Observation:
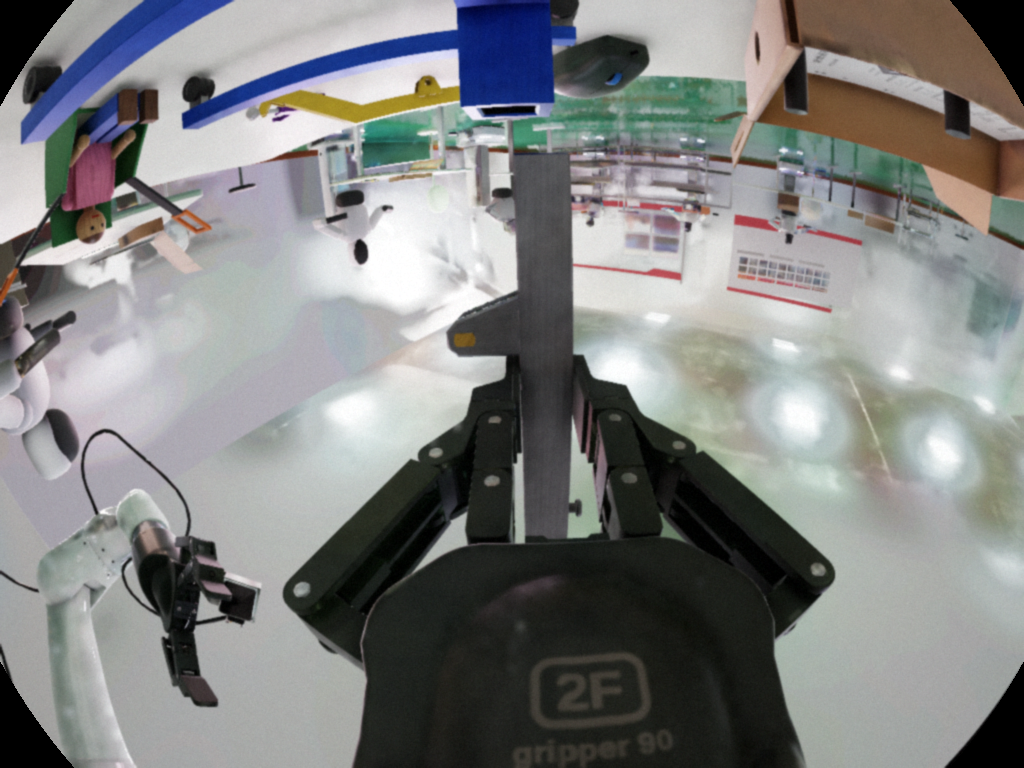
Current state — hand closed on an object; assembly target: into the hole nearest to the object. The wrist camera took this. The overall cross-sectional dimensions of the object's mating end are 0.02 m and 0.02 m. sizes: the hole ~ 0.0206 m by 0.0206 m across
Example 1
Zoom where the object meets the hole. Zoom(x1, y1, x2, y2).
zoom(370, 0, 720, 350)
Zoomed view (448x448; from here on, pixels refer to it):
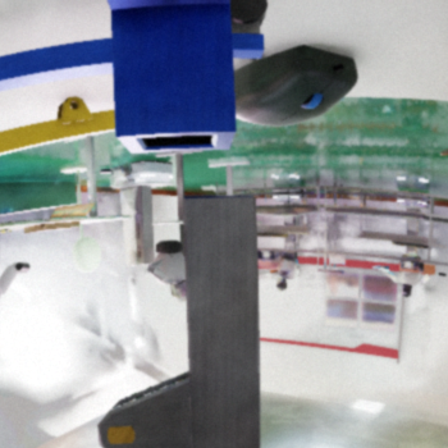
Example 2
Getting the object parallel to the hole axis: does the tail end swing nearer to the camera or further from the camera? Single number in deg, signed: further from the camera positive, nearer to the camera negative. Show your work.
Leading end at (217, 202)
50 mm back along its center line: (222, 368)
If it were straight, that would be at (221, 364)
The difference has a component of 6.3 px nearer to the camera
At about 0.84 px/mm, that's 6.3 / 0.84 = 7.5 mm
Its tail end leans asin(7.5 / 50) = 9° that way, so its leading end points further from the camera
Answer: 9
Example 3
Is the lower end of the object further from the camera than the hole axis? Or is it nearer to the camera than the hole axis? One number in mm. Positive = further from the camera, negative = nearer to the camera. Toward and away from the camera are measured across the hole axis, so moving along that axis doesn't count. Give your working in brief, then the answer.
Leading end at (217, 202), hole at (178, 142)
Gap along the axis ≈ 19.4 mm
Pushed straight in, it lands at (215, 139)
Its miss has a component of 2.1 px nearer to the camera
Scale that way ≈ 0.58 px/mm
Offset = 2.1 / 0.58 = 3.6 mm
Answer: -3.6
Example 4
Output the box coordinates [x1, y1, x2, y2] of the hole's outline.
[137, 135, 215, 150]
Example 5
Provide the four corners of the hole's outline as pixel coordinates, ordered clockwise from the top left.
(137, 138), (215, 135), (213, 147), (145, 150)
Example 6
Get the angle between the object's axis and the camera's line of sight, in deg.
78
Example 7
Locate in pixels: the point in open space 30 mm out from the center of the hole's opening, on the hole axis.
(181, 238)
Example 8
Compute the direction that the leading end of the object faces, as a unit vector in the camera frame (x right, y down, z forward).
[-0.04, -0.94, -0.34]
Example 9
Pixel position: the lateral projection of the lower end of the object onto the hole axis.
(180, 204)
